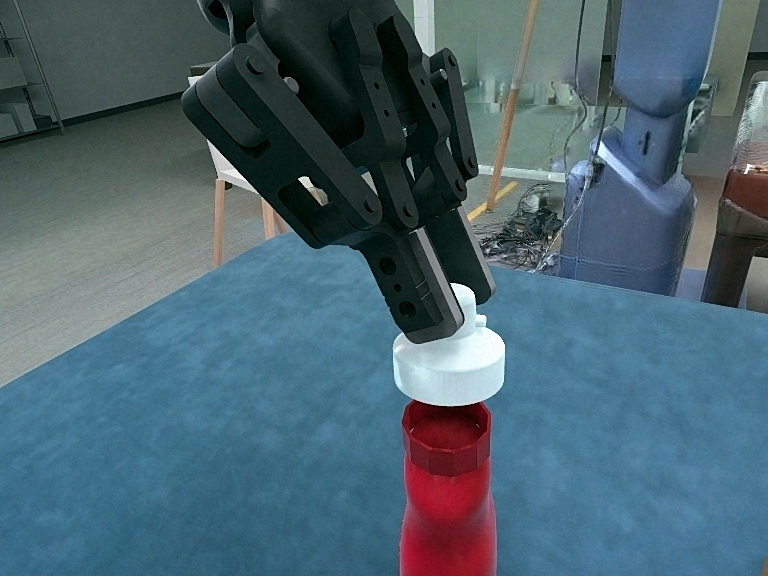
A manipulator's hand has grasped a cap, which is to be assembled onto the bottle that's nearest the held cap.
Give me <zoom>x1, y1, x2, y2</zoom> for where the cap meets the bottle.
<zoom>370, 330, 540, 500</zoom>
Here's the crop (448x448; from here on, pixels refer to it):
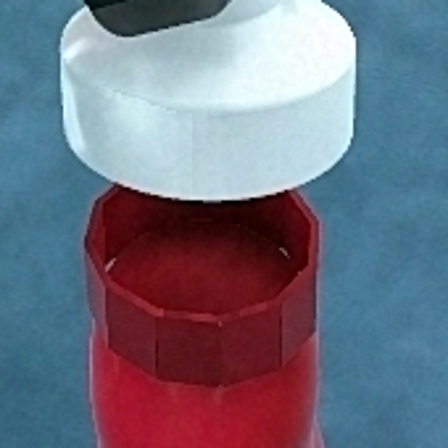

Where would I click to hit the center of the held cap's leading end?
(206, 123)

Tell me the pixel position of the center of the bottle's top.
(201, 231)

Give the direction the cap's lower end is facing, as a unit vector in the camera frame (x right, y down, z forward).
[0.05, 0.94, 0.35]

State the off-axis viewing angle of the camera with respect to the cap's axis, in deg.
60

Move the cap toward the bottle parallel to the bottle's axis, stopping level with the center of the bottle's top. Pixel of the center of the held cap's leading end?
(209, 225)

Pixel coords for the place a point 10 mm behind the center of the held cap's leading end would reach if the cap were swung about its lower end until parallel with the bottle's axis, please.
(205, 68)

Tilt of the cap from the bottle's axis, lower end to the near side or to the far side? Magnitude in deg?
9° to the near side

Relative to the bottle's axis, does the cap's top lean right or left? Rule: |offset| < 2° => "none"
none

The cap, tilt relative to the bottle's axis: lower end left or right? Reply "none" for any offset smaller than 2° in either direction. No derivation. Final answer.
none
